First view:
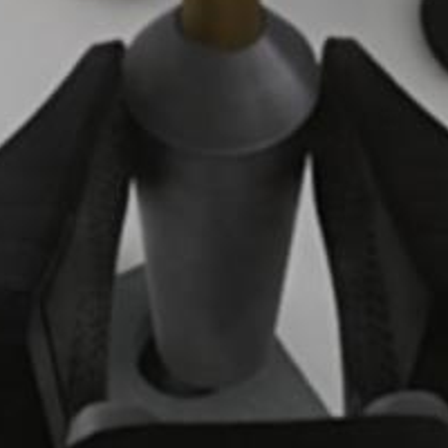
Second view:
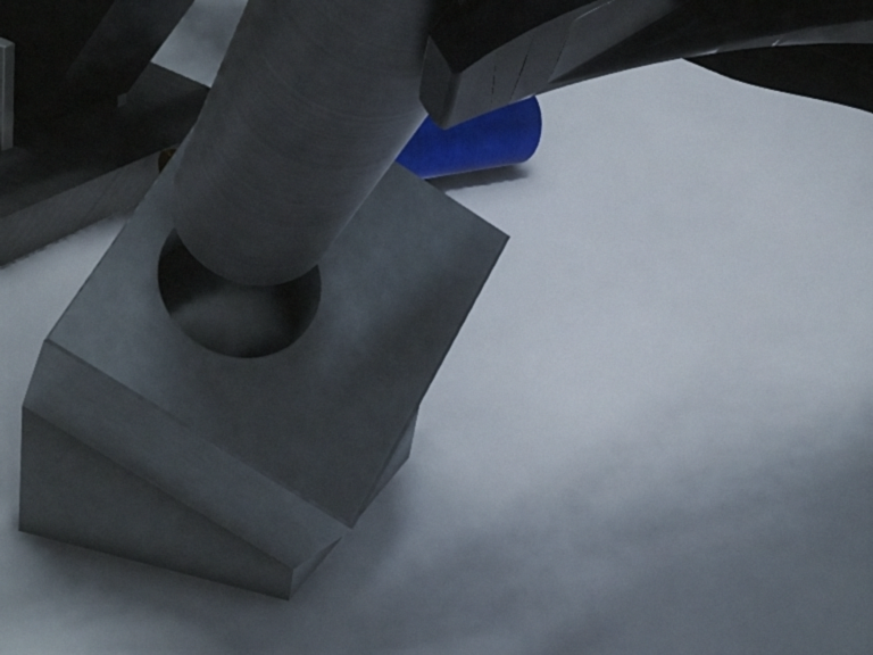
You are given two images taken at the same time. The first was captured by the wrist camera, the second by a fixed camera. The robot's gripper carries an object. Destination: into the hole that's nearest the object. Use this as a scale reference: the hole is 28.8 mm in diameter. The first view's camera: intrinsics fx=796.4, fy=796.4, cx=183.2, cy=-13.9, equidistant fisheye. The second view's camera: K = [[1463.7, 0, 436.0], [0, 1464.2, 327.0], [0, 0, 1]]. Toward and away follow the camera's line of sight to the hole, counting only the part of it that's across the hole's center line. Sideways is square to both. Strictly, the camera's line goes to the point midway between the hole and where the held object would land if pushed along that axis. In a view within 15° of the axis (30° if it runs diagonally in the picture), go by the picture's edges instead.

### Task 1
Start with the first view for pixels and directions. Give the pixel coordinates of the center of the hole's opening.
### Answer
(188, 346)
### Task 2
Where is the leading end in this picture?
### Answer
(214, 336)
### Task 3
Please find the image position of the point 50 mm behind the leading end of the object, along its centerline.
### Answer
(217, 239)
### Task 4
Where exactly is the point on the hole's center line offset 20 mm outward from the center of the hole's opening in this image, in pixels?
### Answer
(186, 317)
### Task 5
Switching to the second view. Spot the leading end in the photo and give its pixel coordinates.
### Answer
(252, 209)
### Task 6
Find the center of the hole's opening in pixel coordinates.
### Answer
(240, 278)
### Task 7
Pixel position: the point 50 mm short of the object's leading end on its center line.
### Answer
(333, 68)
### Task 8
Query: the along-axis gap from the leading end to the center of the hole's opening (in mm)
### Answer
13.9 mm
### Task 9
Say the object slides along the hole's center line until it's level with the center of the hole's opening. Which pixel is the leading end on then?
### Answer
(234, 240)
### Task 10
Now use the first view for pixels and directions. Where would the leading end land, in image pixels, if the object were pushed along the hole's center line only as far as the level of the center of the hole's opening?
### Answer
(214, 355)
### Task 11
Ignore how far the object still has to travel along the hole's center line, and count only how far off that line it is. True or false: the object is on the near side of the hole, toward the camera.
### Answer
True
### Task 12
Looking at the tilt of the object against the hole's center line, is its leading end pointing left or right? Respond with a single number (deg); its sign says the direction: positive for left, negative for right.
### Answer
0
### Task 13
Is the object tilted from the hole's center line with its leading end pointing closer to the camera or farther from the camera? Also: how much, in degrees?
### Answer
closer, 1°
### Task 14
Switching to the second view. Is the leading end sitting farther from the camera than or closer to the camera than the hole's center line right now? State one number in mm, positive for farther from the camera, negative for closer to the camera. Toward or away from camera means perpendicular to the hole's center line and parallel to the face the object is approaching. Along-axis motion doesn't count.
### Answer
5.6
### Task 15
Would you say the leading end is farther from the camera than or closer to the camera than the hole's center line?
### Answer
farther
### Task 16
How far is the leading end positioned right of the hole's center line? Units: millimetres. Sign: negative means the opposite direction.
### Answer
-4.4
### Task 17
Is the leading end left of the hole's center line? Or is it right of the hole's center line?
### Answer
left
